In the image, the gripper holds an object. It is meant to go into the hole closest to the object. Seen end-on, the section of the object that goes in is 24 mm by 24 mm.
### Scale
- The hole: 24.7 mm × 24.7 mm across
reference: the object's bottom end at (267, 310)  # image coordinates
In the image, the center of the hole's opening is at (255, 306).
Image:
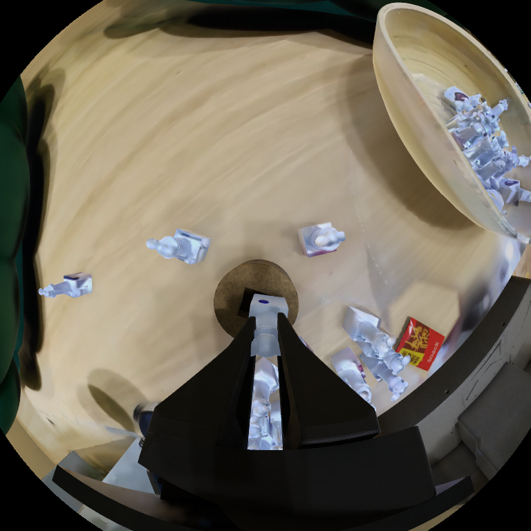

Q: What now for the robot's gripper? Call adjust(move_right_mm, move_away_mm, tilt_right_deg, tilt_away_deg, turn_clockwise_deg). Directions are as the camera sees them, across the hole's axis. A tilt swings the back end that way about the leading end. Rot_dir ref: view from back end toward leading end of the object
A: adjust(-9.7, -1.1, 0, 3, 10)
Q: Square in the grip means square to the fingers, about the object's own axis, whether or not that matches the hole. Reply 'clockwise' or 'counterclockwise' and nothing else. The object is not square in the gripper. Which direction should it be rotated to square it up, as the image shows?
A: counterclockwise
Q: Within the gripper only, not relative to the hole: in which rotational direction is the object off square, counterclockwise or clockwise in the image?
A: Clockwise
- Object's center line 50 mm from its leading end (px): (266, 333)
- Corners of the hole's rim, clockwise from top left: (245, 286), (275, 296), (265, 325), (236, 315)
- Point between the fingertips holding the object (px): (266, 322)
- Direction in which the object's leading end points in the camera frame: [0.02, -0.05, 1.00]
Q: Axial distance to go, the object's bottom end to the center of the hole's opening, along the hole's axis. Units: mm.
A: Hard to tell at this size: roughly 0 to 9 mm. A closer look would help.
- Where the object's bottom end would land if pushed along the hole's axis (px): (267, 309)
